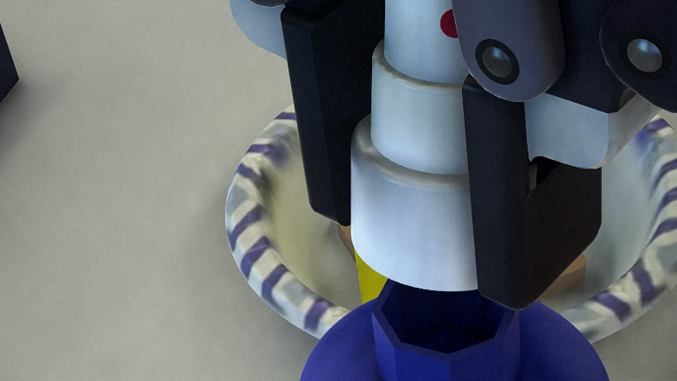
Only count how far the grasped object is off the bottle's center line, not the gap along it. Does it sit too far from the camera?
Yes.

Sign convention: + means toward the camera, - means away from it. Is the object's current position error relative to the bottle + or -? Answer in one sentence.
The error is -.

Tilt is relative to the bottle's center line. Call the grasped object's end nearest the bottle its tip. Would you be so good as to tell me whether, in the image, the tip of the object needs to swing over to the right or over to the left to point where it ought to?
It needs to swing 5.3° over to the right.

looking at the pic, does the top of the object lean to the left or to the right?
right

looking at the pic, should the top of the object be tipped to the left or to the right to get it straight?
left

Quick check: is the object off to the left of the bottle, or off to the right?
It's off to the right.

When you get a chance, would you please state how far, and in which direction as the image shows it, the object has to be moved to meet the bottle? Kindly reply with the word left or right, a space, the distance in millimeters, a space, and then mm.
left 1 mm

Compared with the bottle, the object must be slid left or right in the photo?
Left

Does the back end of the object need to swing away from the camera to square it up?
No
